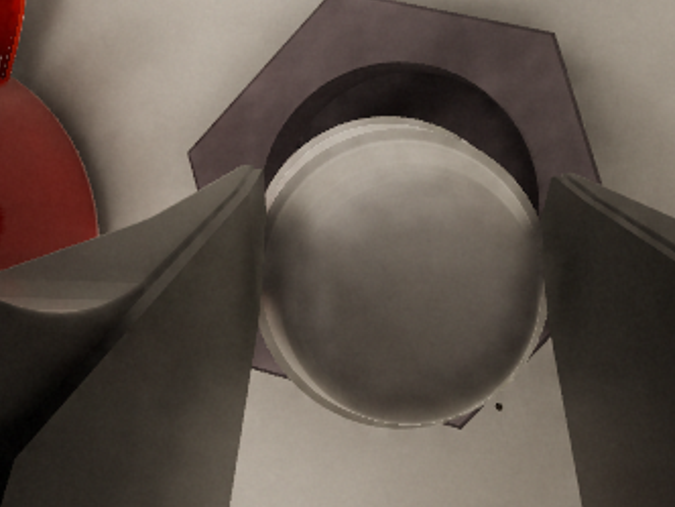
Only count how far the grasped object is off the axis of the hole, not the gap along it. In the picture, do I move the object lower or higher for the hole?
Move it higher in the picture.
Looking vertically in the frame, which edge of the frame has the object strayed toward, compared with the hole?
The bottom edge
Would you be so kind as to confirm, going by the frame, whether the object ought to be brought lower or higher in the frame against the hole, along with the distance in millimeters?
Higher, 8.4 mm
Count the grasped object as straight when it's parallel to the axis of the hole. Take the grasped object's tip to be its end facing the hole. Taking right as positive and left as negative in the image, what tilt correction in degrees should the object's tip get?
14°
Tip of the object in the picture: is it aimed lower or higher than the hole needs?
higher
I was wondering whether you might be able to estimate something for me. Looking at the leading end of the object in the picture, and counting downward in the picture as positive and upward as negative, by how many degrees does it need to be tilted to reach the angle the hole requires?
+3°
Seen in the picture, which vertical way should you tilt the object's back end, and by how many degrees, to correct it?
Up, 3°
